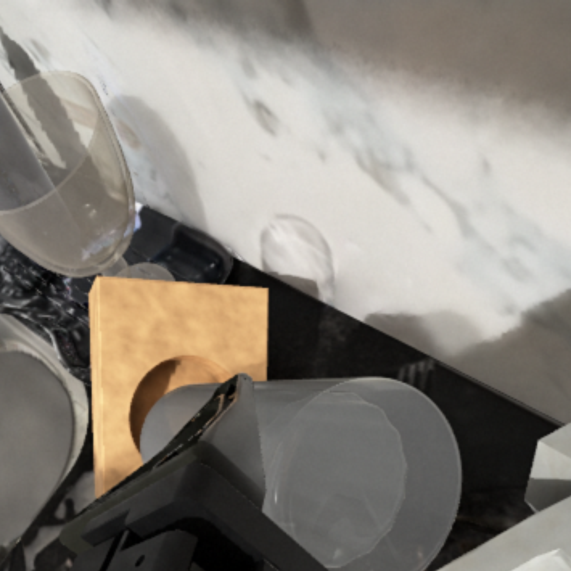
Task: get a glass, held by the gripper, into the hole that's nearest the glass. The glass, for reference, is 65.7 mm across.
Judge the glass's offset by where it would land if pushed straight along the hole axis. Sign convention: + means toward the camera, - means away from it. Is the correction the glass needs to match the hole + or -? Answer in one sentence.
The correction is +.

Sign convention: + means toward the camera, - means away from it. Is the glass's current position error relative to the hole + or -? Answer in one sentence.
The error is -.
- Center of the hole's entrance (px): (189, 418)
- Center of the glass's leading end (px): (197, 443)
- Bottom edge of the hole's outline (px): (180, 479)
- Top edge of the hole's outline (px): (199, 356)
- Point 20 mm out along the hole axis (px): (201, 419)
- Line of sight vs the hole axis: 19°

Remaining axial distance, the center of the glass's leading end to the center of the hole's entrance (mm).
Unclear from this far: roughly 0 to 18 mm. A closer look would settle it.
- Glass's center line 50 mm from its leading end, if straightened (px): (233, 451)
